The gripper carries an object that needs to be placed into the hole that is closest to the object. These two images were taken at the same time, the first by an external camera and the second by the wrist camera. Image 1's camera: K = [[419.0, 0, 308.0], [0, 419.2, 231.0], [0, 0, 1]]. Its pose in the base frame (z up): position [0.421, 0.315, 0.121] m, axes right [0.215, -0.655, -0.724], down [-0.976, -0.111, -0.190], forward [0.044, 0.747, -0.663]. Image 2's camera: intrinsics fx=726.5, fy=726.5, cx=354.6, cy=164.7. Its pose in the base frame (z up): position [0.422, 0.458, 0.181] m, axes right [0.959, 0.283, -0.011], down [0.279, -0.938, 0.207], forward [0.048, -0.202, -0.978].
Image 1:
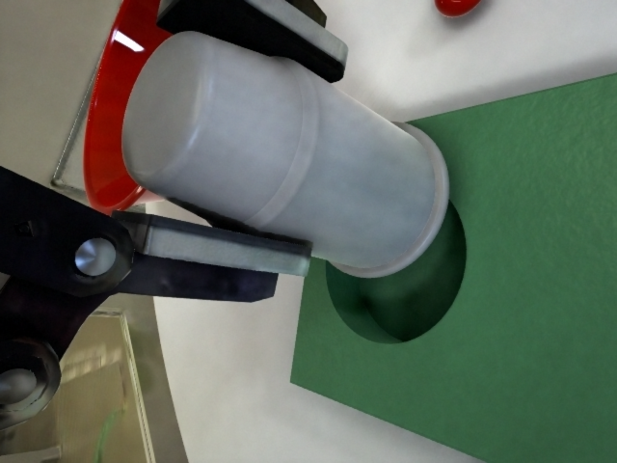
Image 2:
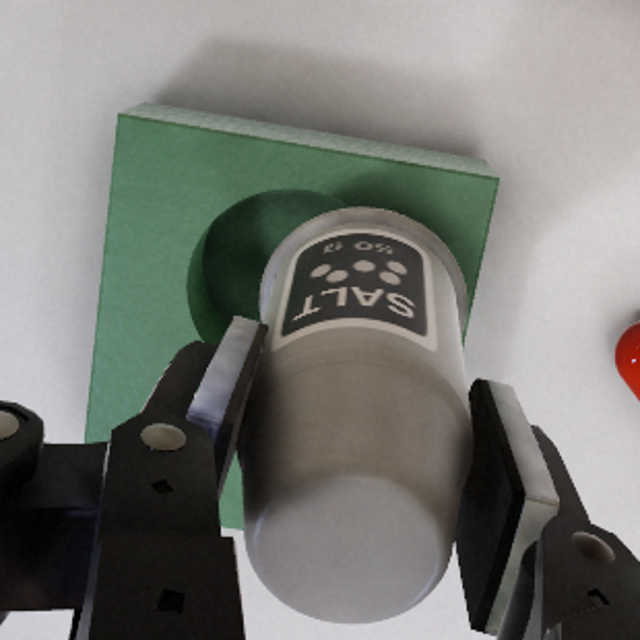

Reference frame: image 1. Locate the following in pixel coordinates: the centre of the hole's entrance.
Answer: [385, 256]
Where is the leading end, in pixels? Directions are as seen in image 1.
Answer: [376, 200]
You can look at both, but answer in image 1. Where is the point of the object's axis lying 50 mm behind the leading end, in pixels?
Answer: [248, 145]
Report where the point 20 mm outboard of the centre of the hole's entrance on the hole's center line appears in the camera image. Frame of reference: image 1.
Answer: [340, 245]
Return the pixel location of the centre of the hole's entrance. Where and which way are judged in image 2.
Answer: [292, 292]
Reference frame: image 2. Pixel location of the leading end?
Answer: [363, 300]
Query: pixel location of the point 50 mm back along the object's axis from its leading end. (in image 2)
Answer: [354, 446]
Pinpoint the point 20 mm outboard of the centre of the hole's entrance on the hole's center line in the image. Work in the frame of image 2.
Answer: [283, 328]
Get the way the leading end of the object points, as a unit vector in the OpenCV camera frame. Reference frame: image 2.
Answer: [0.04, -0.30, 0.95]
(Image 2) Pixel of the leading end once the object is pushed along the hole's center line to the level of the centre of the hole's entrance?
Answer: [363, 293]
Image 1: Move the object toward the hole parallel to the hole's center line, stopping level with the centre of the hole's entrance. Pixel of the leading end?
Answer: [385, 203]
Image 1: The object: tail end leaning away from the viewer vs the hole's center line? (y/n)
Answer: no
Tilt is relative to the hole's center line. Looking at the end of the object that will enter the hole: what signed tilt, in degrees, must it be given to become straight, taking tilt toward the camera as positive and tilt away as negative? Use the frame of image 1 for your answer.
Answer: 6°
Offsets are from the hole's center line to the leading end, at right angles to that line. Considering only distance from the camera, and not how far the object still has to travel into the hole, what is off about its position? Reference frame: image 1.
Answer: It is too far from the camera
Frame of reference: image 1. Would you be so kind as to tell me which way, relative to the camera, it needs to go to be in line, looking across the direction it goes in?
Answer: Toward the camera
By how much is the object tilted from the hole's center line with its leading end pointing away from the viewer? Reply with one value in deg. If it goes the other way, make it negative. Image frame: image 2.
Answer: -6
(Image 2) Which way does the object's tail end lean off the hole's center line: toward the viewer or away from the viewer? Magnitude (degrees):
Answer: away, 6°
